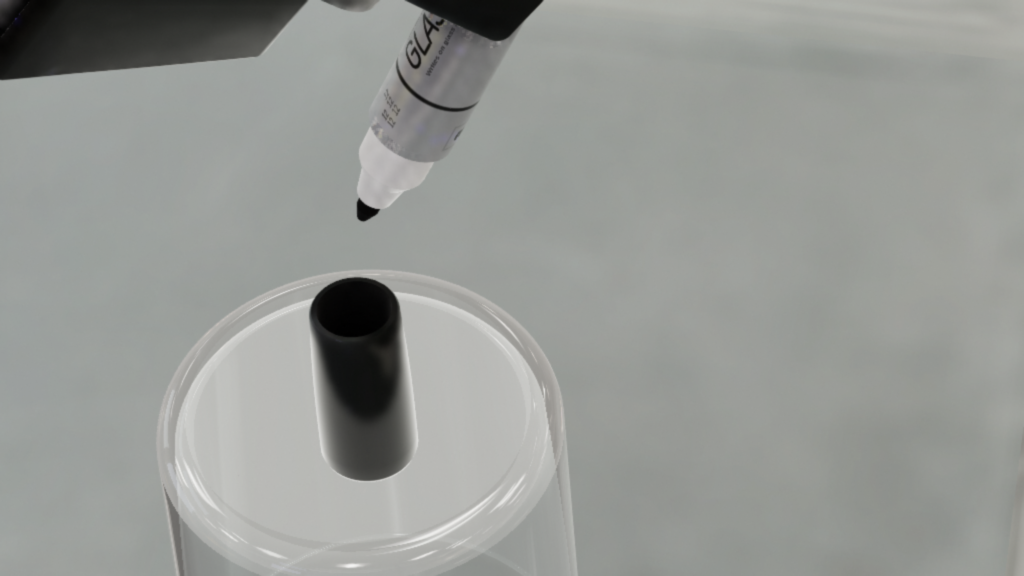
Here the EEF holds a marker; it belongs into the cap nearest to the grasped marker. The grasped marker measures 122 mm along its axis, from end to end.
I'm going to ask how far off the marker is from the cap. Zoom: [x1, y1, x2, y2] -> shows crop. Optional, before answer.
[160, 90, 500, 430]
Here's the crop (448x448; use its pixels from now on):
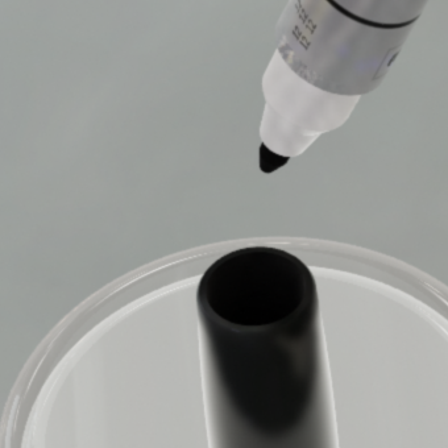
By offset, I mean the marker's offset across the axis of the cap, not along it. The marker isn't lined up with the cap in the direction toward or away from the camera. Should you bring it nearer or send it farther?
Nearer
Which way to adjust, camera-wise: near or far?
Near.
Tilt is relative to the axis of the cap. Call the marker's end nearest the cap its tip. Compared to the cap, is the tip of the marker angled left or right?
Left.
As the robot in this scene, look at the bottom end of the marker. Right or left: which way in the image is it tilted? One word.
left
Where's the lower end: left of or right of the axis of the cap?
right
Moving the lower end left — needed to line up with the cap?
yes
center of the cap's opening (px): (255, 288)
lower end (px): (265, 169)
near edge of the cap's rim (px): (260, 325)
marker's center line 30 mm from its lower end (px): (347, 19)
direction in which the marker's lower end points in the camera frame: [-0.38, 0.63, 0.68]
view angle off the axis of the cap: 43°
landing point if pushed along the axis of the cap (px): (272, 241)
